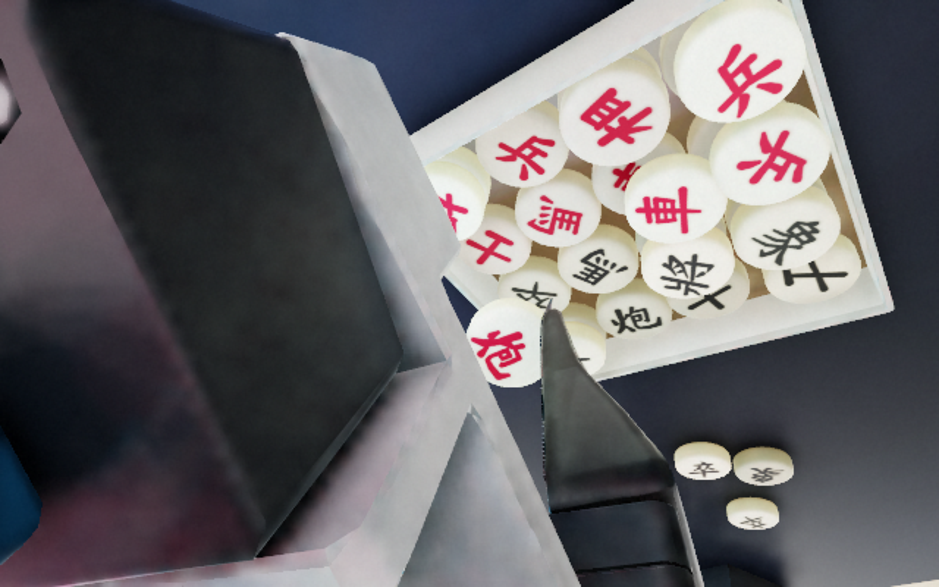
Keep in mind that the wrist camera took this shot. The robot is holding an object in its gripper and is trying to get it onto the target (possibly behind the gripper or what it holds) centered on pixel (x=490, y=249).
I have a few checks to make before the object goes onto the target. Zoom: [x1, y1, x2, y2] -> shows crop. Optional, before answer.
[360, 150, 640, 430]
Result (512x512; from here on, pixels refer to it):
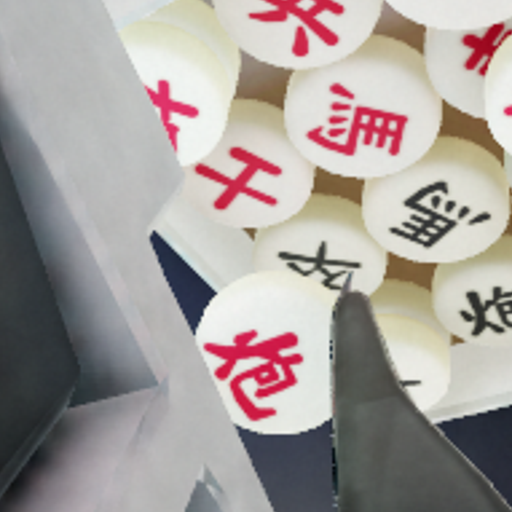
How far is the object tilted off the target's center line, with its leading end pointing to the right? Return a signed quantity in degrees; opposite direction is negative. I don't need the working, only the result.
3
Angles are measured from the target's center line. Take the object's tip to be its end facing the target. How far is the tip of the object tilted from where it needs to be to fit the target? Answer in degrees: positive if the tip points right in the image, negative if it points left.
+3°
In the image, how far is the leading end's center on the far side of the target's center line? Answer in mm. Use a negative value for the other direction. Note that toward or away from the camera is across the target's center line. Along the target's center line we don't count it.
4.5
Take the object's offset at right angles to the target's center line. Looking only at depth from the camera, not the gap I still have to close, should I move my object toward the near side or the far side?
Toward the near side.
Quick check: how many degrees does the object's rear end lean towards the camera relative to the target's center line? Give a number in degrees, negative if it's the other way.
27
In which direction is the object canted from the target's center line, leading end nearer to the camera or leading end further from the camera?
further
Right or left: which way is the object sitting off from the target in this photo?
right
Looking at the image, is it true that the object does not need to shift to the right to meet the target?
Yes
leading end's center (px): (278, 341)
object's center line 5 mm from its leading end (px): (275, 354)
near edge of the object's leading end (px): (294, 269)
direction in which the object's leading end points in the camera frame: [0.17, -0.35, 0.92]
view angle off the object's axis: 25°
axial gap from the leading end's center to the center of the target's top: 31.3 mm
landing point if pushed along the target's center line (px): (297, 209)
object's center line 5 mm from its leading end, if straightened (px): (275, 365)
